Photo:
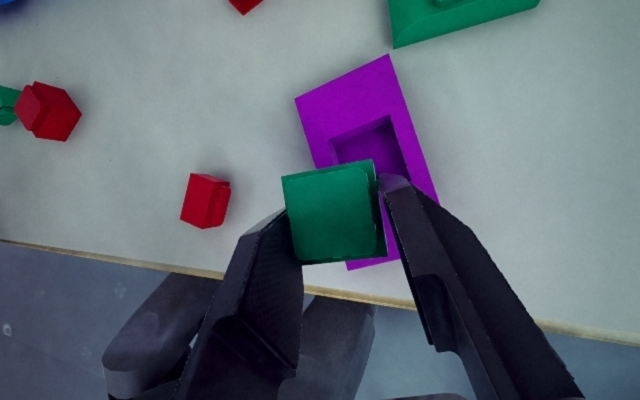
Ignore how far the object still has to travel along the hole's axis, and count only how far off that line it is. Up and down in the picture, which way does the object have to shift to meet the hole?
Up
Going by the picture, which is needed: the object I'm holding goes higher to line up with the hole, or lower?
higher
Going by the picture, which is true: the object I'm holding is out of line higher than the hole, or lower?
lower
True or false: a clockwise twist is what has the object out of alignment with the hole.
True
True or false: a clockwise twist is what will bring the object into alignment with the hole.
False
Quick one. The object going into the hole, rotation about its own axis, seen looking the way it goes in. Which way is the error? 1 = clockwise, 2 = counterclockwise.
1
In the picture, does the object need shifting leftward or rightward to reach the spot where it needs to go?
It needs shifting rightward.
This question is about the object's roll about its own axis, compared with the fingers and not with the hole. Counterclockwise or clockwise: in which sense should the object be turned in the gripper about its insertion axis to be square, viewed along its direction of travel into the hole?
Counterclockwise
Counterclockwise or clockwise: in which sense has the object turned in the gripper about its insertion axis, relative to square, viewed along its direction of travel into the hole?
Clockwise
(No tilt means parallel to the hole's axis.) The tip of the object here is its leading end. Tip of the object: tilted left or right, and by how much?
Left by 4°
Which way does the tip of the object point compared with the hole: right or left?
Left
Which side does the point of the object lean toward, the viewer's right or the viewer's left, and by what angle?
The viewer's left, 4°
